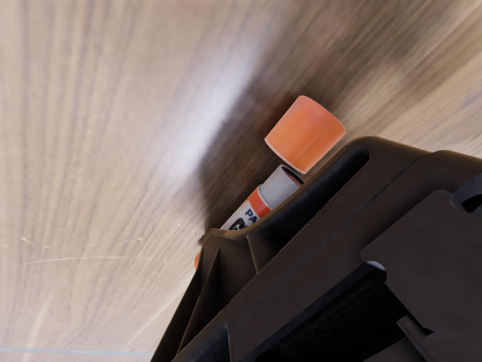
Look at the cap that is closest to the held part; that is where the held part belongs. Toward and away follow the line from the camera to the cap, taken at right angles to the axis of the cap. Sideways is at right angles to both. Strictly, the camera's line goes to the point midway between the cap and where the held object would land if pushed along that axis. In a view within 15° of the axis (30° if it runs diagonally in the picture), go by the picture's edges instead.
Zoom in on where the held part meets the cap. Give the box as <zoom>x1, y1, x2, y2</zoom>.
<zoom>230, 130, 370, 270</zoom>
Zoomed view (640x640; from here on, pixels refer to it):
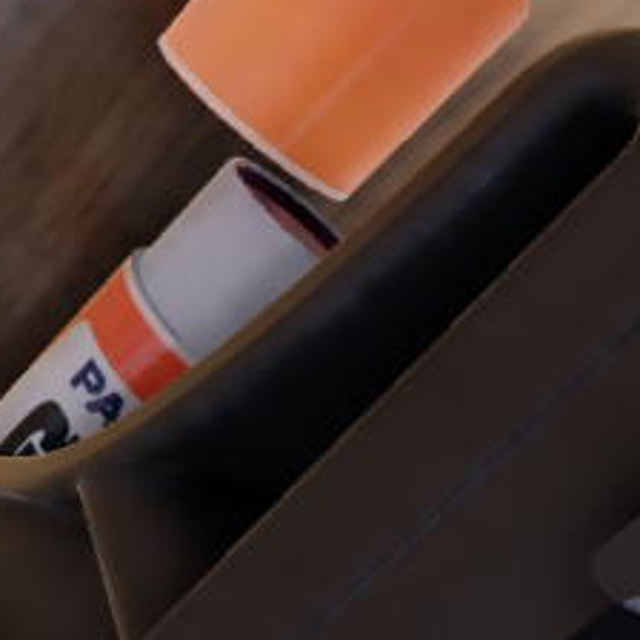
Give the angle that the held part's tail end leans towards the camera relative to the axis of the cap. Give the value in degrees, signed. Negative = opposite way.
0
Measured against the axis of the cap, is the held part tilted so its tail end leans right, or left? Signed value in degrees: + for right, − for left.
0
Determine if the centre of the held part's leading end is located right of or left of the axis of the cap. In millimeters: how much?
13 mm right
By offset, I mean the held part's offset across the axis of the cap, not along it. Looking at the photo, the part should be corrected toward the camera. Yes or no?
Yes
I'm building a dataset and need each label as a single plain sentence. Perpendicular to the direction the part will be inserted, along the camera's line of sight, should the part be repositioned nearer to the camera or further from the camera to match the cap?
It should be repositioned nearer to the camera.
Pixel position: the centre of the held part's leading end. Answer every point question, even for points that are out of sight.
(304, 221)
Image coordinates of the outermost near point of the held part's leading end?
(295, 240)
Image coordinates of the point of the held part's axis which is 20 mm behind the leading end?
(199, 327)
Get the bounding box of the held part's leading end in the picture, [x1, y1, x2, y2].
[230, 156, 379, 292]
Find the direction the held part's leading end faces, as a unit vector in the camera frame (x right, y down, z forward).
[0.59, -0.71, -0.40]
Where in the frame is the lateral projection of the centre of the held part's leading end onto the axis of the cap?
(212, 160)
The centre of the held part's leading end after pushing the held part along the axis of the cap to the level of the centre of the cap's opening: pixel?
(343, 183)
